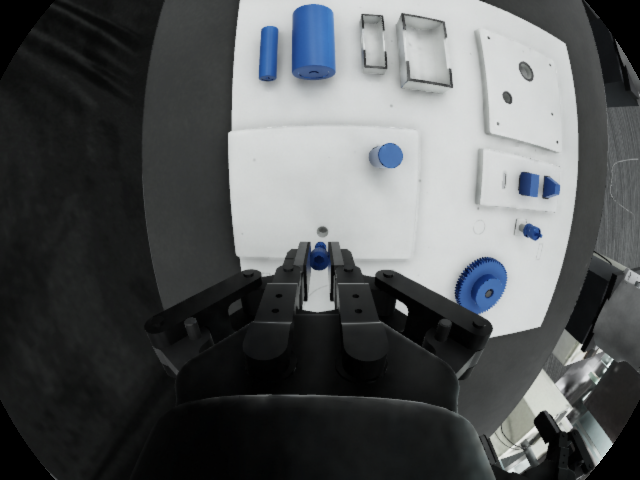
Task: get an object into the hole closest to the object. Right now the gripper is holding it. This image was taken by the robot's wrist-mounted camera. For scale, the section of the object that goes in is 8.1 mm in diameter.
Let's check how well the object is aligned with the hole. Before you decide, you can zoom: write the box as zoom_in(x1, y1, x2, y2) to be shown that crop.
zoom_in(260, 190, 360, 290)
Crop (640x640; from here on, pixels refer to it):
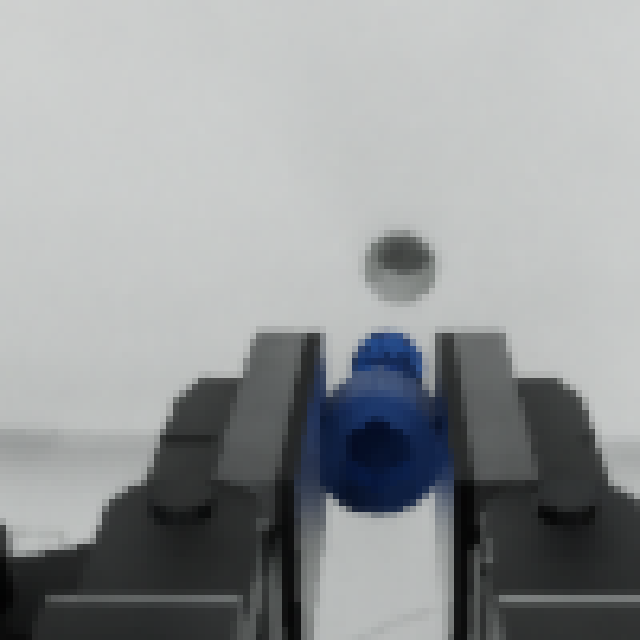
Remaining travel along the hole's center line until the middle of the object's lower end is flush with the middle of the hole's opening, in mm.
Hard to tell from this far: roughly 17 to 37 mm. A closer look would help.
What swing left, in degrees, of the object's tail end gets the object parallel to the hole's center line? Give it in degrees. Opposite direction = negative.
1
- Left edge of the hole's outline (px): x=363, y=263
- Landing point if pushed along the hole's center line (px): x=396, y=313
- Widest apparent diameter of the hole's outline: 73 px
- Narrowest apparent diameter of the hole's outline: 70 px
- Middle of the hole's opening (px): x=399, y=269
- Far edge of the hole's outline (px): x=394, y=303
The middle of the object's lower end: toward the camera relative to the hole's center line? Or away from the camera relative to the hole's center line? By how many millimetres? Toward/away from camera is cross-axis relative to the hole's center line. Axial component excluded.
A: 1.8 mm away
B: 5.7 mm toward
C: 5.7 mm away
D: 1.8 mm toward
C
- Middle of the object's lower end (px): x=388, y=365
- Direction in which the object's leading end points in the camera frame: [0.04, -0.28, 0.96]
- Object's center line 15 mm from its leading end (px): x=383, y=410
